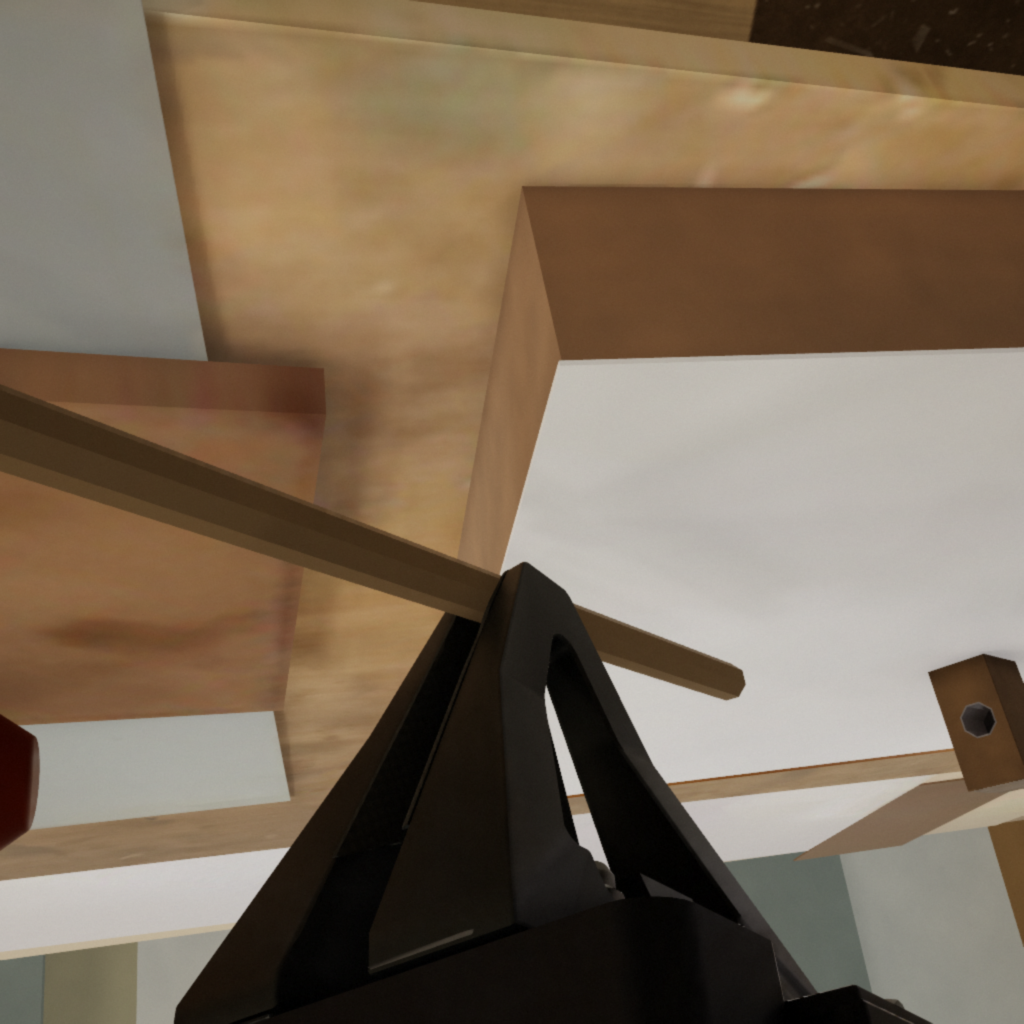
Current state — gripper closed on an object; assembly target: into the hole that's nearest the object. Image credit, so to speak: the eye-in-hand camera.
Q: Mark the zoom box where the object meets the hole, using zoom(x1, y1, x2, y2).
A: zoom(464, 350, 1024, 910)
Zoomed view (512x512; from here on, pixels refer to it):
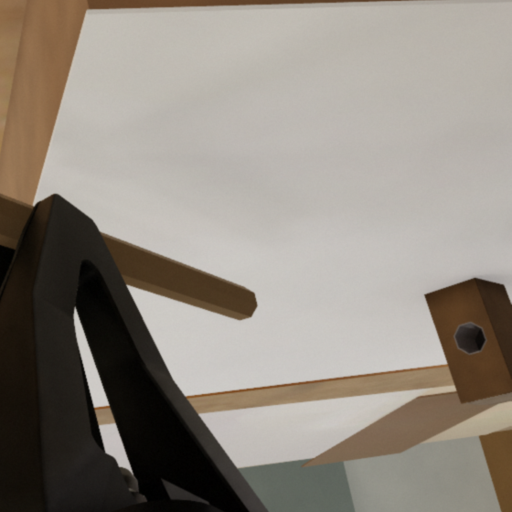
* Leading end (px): [242, 303]
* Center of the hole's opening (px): [470, 338]
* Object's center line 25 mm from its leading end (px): [196, 287]
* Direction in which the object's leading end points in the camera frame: [0.63, 0.30, 0.72]
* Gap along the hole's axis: 125.3 mm
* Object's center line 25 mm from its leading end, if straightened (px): [179, 294]
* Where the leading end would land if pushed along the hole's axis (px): [460, 337]
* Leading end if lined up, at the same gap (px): [251, 304]
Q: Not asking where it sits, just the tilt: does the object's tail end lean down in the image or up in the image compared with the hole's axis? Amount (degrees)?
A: 5° up
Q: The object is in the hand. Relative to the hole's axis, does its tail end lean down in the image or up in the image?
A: Up
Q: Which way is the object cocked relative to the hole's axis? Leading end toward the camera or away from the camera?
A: Away
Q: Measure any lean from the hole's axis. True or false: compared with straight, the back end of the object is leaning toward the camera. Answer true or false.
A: true
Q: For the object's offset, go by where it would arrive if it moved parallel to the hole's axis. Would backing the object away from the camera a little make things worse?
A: Yes
